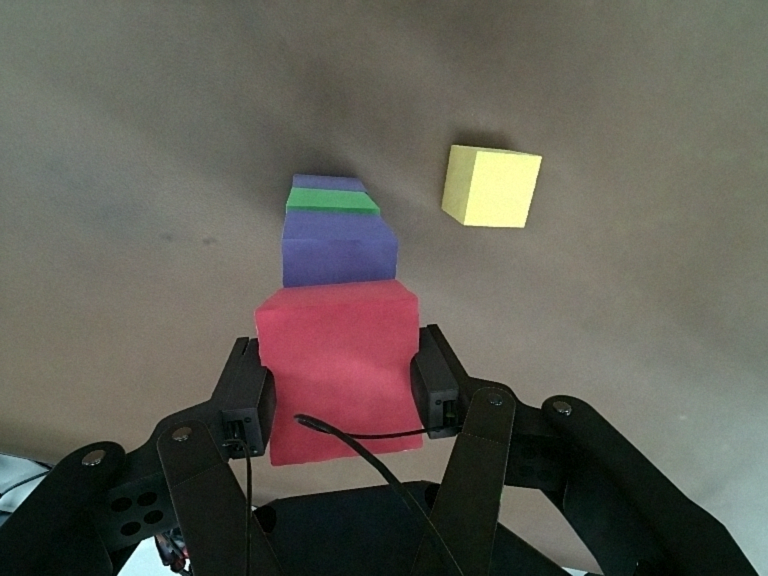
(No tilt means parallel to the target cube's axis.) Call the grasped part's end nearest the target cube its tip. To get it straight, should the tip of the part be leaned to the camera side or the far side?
Lean it 16.9° to the camera side.
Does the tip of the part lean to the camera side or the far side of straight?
It leans to the far side, by 16.9°.
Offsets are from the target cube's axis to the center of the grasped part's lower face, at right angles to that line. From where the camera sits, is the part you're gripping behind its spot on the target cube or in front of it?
Behind
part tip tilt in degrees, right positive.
1.7
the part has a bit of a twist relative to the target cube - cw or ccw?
ccw
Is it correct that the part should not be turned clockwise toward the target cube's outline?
No
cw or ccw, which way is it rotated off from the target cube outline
ccw
